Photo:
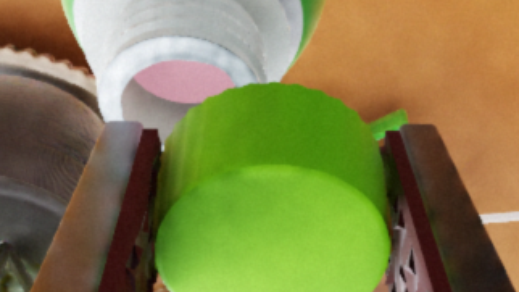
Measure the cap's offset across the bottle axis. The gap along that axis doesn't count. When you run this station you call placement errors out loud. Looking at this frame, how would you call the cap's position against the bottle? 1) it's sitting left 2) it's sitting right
2
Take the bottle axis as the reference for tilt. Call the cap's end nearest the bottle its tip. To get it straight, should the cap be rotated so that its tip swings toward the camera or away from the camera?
Toward the camera
